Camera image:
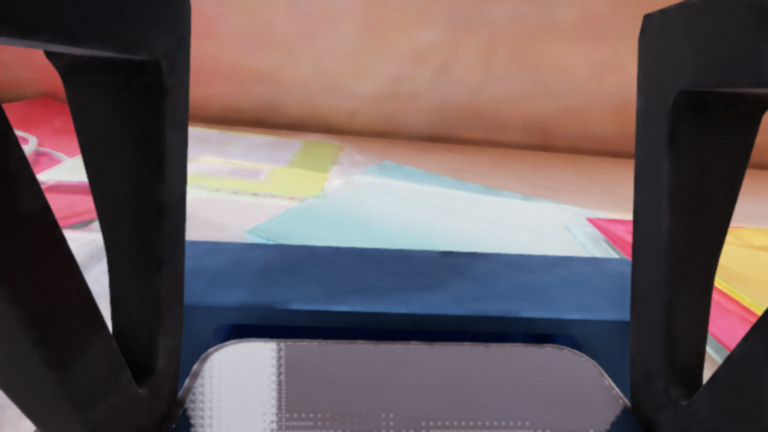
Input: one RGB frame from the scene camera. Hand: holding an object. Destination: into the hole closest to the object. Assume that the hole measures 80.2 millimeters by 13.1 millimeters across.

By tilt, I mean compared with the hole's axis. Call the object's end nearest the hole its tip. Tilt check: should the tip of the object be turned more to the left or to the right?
right

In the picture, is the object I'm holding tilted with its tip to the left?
Yes

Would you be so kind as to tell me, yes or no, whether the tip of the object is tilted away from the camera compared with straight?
Yes

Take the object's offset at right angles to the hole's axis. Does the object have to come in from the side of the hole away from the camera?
No
